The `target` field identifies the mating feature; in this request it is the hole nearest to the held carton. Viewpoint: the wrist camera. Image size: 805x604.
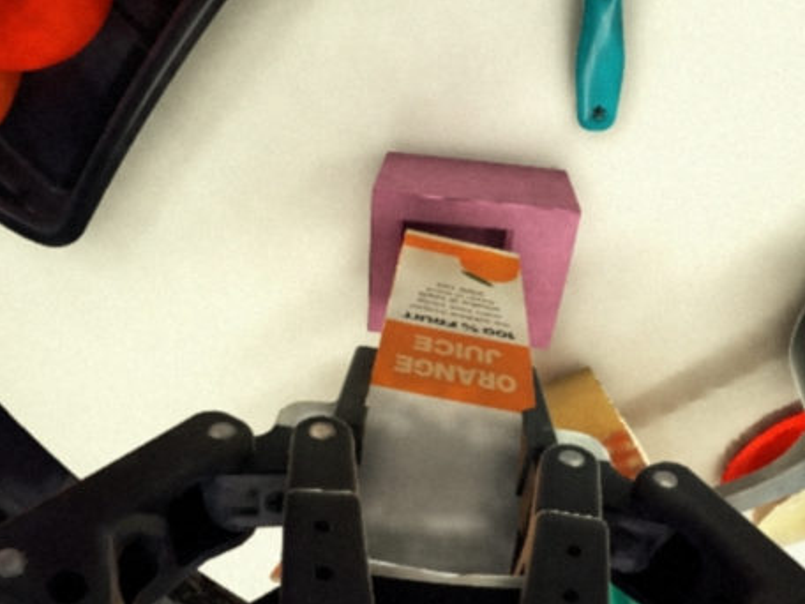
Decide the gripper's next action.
Roll the held carton 8 degrees counterclockwise, as seen from its rear end. Then slide it straight in.
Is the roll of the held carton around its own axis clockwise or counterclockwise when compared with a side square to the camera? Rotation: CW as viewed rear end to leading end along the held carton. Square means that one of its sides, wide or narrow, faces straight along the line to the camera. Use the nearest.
clockwise
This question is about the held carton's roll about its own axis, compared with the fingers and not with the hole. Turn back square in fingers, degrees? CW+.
-6°
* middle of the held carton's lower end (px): (448, 289)
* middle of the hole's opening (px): (449, 275)
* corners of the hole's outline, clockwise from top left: (396, 218), (514, 230), (497, 325), (391, 314)
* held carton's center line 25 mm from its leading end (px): (444, 334)
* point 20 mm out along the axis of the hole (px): (447, 308)
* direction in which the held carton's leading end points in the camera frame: [0.09, -0.45, 0.89]
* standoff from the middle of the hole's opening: 9 mm
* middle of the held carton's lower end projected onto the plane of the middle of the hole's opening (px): (449, 274)
